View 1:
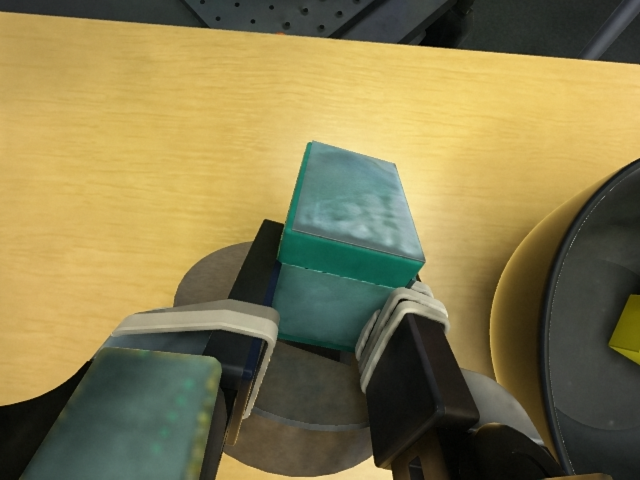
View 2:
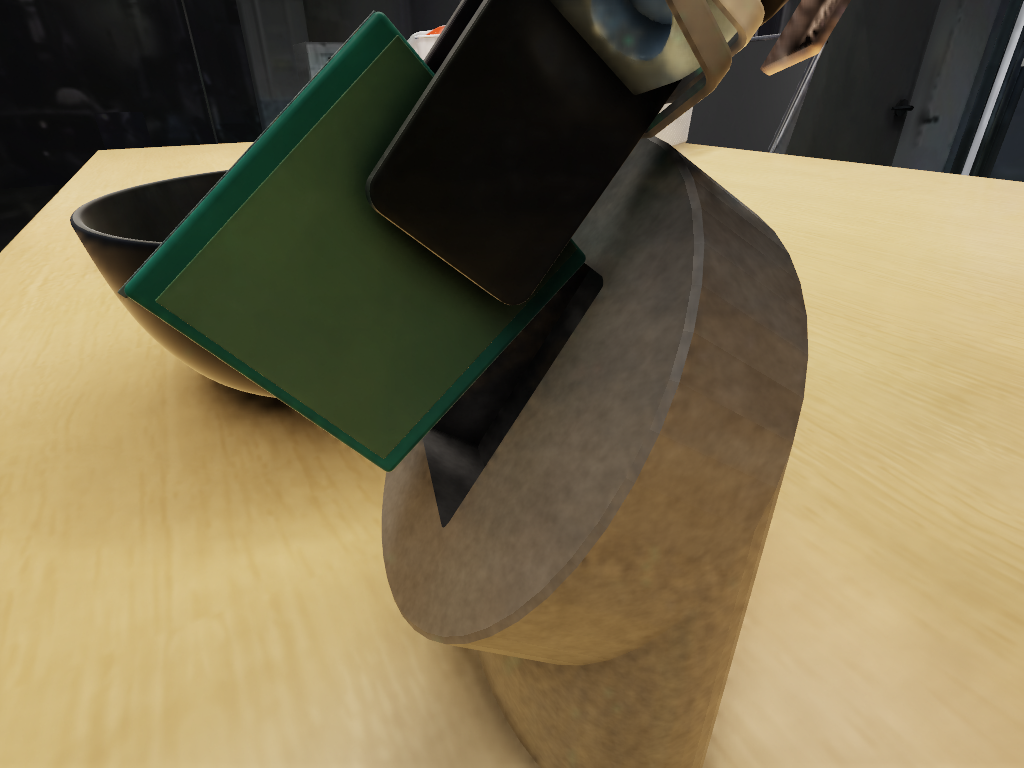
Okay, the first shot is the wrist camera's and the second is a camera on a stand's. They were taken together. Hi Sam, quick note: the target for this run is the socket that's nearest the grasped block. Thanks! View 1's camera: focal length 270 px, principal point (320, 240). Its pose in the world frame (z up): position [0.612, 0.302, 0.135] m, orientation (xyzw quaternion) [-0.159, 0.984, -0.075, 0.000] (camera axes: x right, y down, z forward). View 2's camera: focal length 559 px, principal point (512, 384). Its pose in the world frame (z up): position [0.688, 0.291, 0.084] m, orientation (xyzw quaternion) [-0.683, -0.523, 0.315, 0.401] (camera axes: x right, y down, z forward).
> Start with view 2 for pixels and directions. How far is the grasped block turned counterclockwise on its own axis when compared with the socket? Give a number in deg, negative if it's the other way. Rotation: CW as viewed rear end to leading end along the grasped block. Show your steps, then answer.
Across its leading end, its midline runs from (377, 436) to (551, 246)
Matched to the socket, that would run from (375, 426) to (559, 250)
So it's rolled about 9° counterclockwise
So: 9
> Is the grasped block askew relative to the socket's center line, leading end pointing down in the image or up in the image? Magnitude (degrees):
16 degrees down
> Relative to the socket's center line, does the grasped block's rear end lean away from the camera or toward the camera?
Toward
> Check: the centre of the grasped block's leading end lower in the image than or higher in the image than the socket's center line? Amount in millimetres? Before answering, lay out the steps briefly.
Leading end at (464, 341), socket at (493, 367)
Gap along the axis ≈ 6.4 mm
Pushed straight in, it lands at (498, 357)
Its miss has a component of 11.3 px up in the image
Scale that way ≈ 6.3 px/mm
Offset = 11.3 / 6.3 = 1.8 mm
So: 1.8 mm higher
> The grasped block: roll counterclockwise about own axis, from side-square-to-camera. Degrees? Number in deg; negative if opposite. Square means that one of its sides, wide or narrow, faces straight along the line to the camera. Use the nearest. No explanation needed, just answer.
-1
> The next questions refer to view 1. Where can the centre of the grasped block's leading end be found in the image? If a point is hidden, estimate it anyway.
(316, 287)
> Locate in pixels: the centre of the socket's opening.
(310, 299)
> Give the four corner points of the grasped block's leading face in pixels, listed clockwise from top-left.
(285, 236), (354, 252), (358, 356), (260, 337)
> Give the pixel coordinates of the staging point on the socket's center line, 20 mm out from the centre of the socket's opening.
(328, 247)
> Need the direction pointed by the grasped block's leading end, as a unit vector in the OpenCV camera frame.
[-0.25, 0.72, 0.65]
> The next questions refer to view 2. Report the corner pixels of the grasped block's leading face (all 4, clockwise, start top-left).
(520, 237), (592, 257), (390, 477), (366, 405)
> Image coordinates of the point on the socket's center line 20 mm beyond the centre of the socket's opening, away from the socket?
(377, 314)
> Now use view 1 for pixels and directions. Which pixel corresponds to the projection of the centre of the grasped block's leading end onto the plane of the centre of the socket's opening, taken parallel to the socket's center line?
(310, 302)
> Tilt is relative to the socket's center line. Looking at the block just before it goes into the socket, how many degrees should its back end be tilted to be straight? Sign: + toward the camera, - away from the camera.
-16°
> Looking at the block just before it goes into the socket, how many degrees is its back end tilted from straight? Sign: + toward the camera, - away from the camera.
+16°
